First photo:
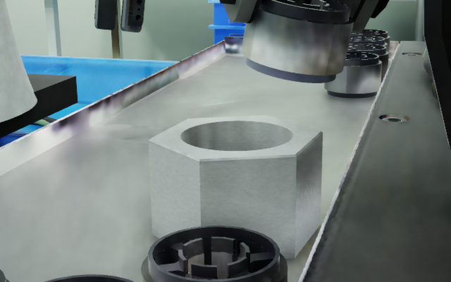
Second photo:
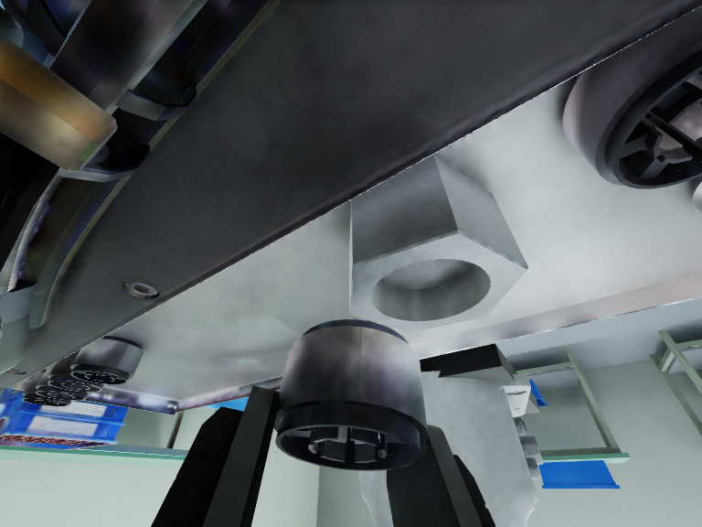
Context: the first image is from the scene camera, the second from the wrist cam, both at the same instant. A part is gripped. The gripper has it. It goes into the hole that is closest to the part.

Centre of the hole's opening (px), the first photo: [236, 134]
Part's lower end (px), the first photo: [290, 68]
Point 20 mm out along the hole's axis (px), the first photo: [236, 75]
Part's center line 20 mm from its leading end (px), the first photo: [301, 11]
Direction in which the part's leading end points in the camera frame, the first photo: [-0.16, 0.92, 0.35]
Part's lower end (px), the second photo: [354, 353]
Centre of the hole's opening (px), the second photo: [428, 295]
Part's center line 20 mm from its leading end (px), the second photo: [348, 431]
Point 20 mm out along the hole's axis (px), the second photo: [441, 355]
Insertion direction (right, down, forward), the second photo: [0.00, -0.79, 0.62]
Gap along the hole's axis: 19.4 mm
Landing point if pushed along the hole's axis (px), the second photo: [353, 295]
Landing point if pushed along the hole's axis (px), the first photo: [289, 122]
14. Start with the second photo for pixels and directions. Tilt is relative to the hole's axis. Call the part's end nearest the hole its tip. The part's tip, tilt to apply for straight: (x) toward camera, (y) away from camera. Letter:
x
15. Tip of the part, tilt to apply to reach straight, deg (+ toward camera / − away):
11°
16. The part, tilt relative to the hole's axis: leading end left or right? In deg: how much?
Right, 3 degrees
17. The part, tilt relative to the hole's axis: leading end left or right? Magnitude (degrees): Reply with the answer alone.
Right, 3 degrees
